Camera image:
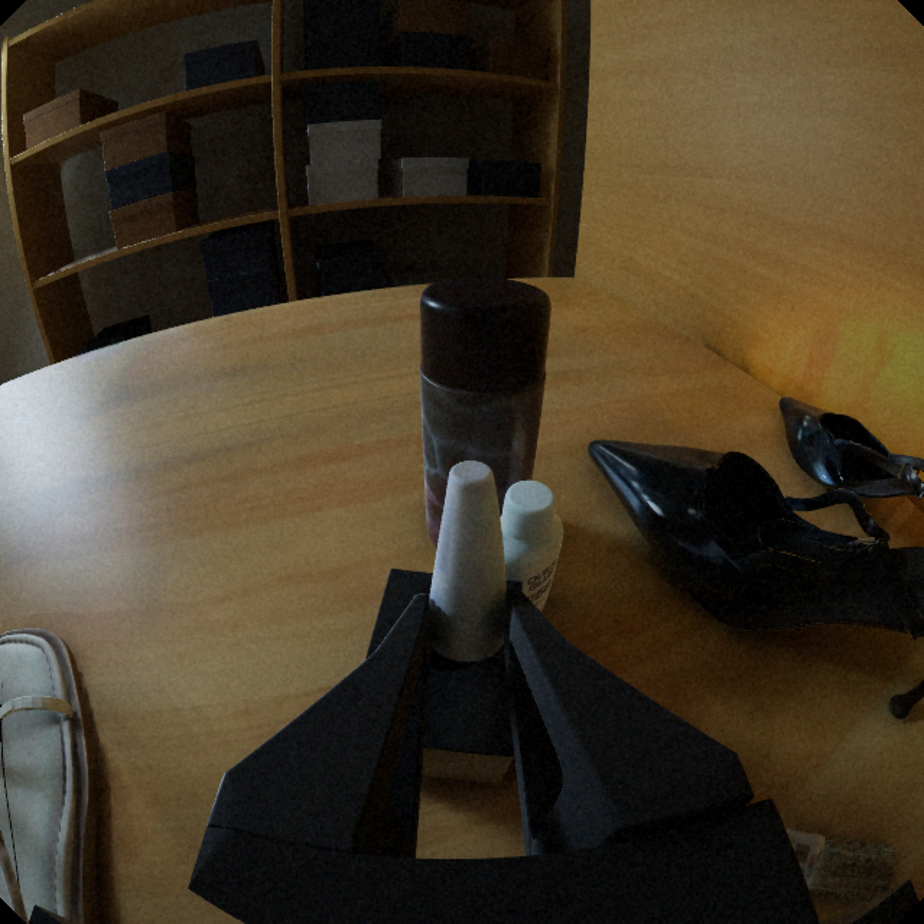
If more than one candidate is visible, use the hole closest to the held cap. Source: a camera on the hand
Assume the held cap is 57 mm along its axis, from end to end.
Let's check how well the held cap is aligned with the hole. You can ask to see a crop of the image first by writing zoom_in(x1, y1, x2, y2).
zoom_in(310, 420, 620, 730)
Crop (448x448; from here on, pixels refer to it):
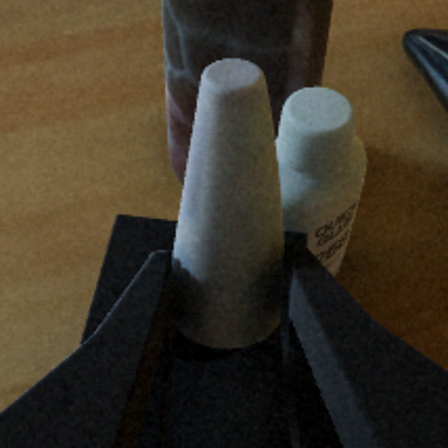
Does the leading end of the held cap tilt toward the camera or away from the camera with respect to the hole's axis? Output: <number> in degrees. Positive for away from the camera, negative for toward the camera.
-4
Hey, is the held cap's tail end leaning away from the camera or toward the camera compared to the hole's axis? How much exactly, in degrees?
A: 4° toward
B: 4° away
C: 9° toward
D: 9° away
B
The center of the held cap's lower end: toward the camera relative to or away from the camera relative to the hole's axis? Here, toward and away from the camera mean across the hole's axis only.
toward
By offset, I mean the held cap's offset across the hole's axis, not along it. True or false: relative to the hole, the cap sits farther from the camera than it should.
False
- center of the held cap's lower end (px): (225, 304)
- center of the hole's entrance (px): (200, 315)
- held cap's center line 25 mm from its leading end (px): (228, 223)
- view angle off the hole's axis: 29°
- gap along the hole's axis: 10 mm
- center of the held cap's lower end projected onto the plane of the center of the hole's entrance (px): (224, 327)
